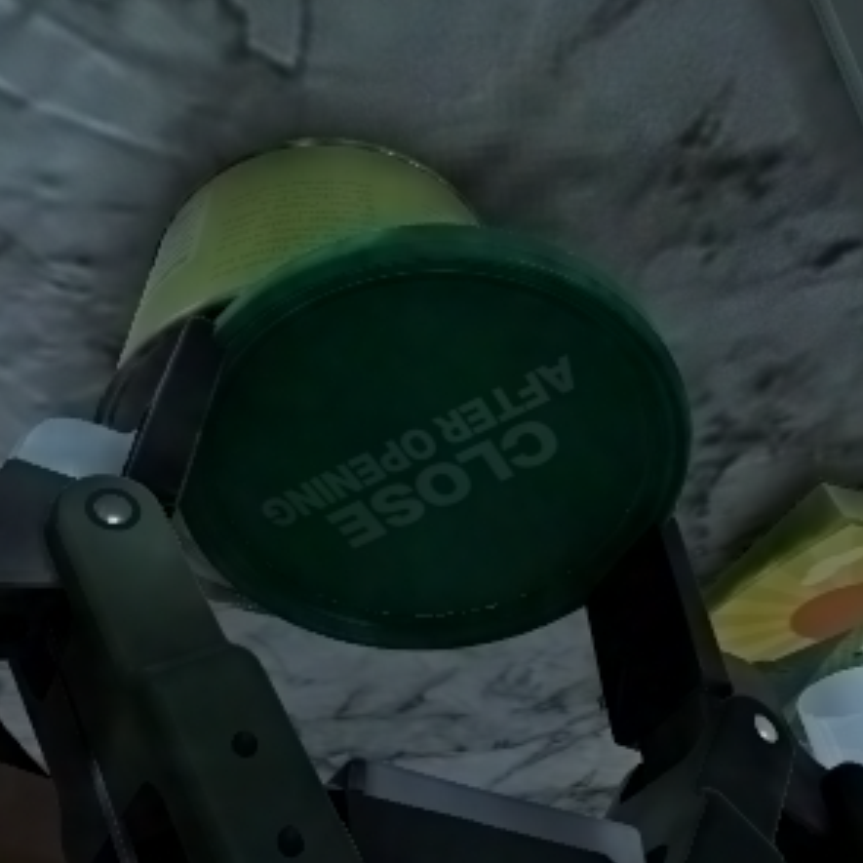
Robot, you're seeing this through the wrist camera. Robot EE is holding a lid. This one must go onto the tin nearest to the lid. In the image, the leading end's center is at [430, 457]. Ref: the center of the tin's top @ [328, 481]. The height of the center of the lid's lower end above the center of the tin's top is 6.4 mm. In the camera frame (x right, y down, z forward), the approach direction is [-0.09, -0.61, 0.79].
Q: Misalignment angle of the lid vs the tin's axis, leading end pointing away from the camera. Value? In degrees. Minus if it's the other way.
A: +3

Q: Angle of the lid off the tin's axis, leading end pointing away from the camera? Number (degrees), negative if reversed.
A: +3

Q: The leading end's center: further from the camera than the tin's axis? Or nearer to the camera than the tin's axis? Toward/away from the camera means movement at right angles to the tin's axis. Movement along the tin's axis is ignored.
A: Nearer

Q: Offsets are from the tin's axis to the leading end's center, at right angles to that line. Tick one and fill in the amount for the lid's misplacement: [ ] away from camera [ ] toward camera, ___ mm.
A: Toward camera, 10.2 mm

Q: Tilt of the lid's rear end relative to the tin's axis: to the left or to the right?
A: Left

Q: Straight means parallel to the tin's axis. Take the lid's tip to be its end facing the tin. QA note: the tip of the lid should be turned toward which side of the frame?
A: Left
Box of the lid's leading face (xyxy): [173, 223, 682, 622]
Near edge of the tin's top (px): [306, 281]
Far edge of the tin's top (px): [344, 621]
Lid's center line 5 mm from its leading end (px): [431, 476]
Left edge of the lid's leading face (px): [176, 465]
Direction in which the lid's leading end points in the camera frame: [-0.04, -0.57, 0.82]
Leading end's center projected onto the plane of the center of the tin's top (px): [427, 433]
